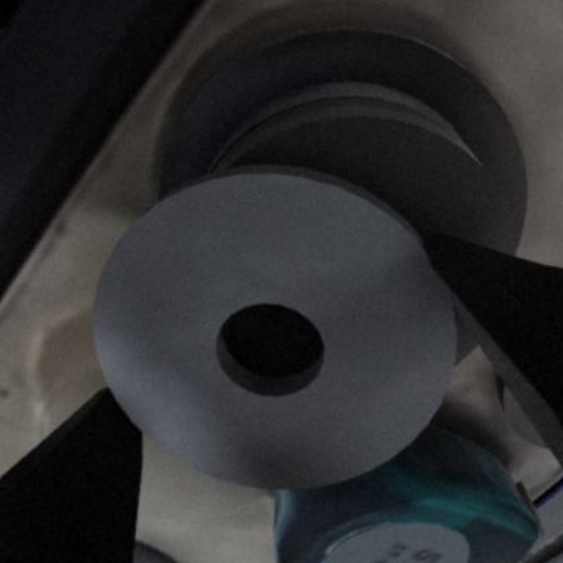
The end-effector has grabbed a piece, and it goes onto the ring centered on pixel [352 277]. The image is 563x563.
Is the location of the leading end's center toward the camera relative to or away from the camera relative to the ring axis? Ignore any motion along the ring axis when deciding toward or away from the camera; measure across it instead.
away
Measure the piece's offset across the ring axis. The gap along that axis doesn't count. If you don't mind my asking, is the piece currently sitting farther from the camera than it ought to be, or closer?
farther
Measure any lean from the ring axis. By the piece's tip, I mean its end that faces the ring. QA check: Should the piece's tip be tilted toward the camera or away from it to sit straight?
The tip should be tilted 8° toward the camera.
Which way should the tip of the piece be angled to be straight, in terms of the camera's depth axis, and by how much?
Toward the camera, 8°
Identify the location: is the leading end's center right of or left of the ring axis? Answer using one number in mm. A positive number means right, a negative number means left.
-18
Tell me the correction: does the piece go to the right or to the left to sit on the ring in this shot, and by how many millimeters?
To the right, 18 millimeters
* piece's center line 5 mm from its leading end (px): [271, 345]
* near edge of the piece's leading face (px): [262, 164]
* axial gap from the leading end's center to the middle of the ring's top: 10 mm
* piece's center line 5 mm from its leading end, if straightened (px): [273, 348]
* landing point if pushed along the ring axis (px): [274, 308]
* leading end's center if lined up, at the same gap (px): [356, 302]
